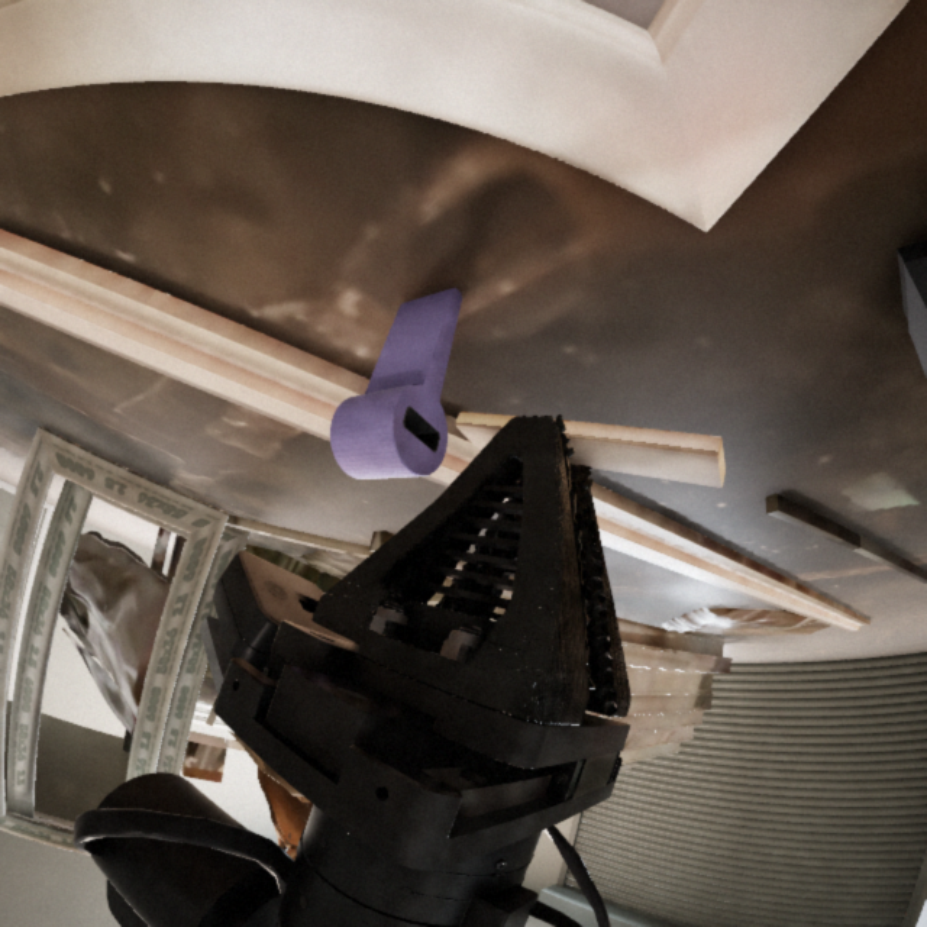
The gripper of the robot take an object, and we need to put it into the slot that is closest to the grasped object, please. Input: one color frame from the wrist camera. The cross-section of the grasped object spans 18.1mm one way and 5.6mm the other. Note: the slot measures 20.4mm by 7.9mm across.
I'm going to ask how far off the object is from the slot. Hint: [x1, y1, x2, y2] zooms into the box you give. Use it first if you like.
[290, 240, 710, 660]
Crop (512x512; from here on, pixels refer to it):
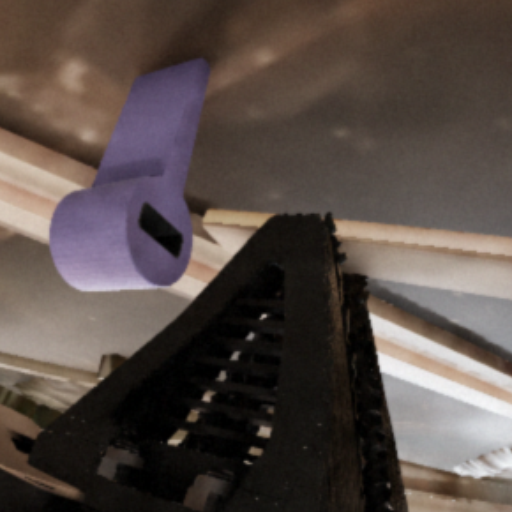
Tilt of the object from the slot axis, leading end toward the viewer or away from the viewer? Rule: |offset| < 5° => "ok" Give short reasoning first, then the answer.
If it were straight, the object would be seen about 60° from end-on
It's seen about 51° from end-on
Its back end leans 60 - 51 = 9° toward the viewer, so its leading end points away from the viewer
Answer: away
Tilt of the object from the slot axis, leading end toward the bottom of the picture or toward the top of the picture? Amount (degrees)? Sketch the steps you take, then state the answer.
Leading end at [222, 233]
50 mm back along its center line: [393, 254]
If it were straight, that would be at [403, 216]
The difference has a component of 35.5 px toward the bottom of the picture
At about 4.34 px/mm, that's 35.5 / 4.34 = 8.2 mm
Its back end leans asin(8.2 / 50) = 9° that way, so its leading end points toward the top of the picture
Answer: up, 9°
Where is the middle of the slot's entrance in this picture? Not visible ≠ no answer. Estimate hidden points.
[161, 230]
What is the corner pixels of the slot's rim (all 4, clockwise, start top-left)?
[145, 201], [182, 235], [177, 258], [138, 225]
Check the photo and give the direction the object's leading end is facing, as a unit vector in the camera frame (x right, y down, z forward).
[-0.76, -0.13, 0.64]
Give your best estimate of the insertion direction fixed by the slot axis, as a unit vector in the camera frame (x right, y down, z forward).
[-0.85, 0.05, 0.52]
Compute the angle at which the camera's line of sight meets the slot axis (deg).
54°
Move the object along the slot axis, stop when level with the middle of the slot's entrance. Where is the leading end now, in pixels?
[159, 240]
